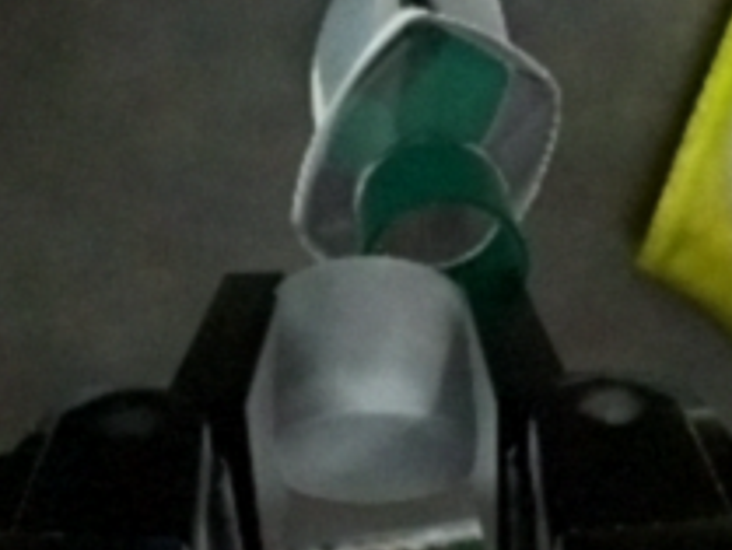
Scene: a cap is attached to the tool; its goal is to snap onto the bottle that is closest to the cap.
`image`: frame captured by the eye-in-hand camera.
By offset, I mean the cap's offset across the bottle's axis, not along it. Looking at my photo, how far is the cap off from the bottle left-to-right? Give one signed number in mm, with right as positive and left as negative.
-9.5 mm
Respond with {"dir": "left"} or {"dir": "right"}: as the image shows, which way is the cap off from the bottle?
{"dir": "left"}
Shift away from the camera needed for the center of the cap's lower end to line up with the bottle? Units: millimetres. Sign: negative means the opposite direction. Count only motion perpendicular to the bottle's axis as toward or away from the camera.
-1.1
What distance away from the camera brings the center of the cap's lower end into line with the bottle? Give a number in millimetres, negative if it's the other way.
-1.1
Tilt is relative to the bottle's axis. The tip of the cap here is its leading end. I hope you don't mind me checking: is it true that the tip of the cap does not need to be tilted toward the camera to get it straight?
Yes
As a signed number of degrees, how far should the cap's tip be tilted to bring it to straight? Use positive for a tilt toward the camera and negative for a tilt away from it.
-23°
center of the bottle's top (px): (444, 270)
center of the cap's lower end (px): (366, 316)
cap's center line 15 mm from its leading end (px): (372, 432)
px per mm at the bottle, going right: 8.4
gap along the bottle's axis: 6.5 mm
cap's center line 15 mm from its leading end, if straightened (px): (370, 395)
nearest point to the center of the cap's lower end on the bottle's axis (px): (450, 299)
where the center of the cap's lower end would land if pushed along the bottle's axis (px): (365, 286)
